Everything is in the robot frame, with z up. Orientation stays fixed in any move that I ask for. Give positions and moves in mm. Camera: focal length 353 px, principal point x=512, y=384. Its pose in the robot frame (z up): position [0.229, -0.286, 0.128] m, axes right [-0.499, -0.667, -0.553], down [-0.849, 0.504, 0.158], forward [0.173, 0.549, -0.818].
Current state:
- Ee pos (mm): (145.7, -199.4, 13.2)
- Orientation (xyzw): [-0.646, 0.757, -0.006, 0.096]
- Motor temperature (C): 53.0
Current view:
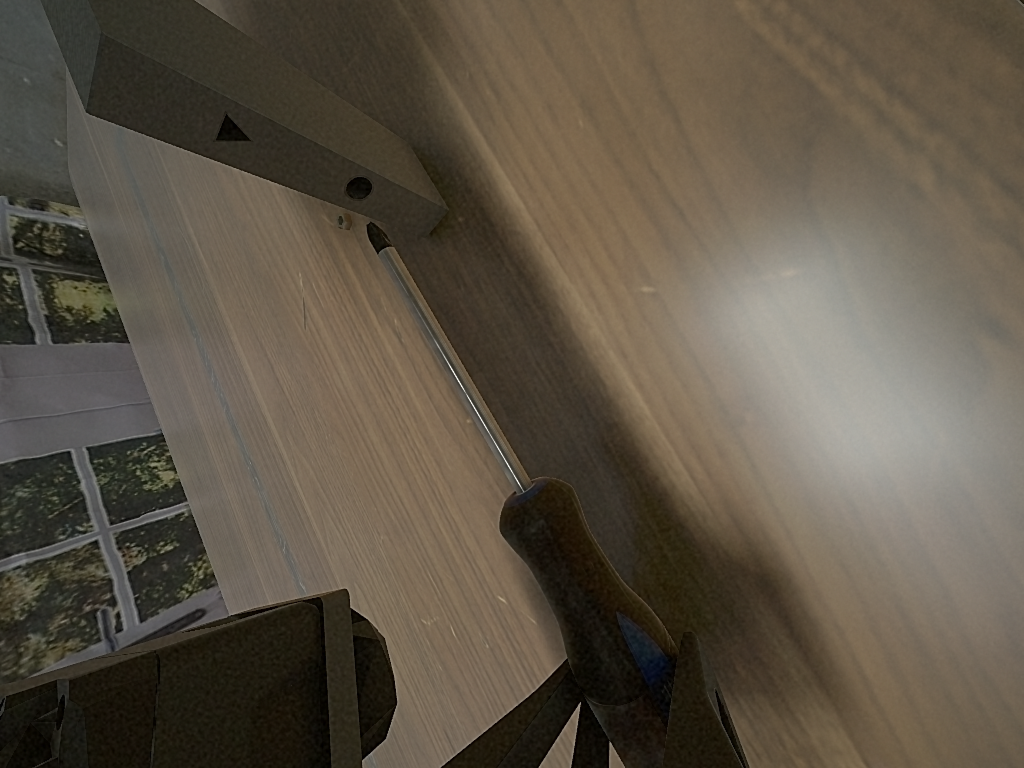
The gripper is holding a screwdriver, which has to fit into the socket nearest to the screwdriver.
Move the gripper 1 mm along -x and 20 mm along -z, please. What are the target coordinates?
(144.7, -199.4, -6.8)

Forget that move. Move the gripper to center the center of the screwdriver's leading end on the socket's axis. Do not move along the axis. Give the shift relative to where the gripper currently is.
(0.0, 1.6, -6.0)
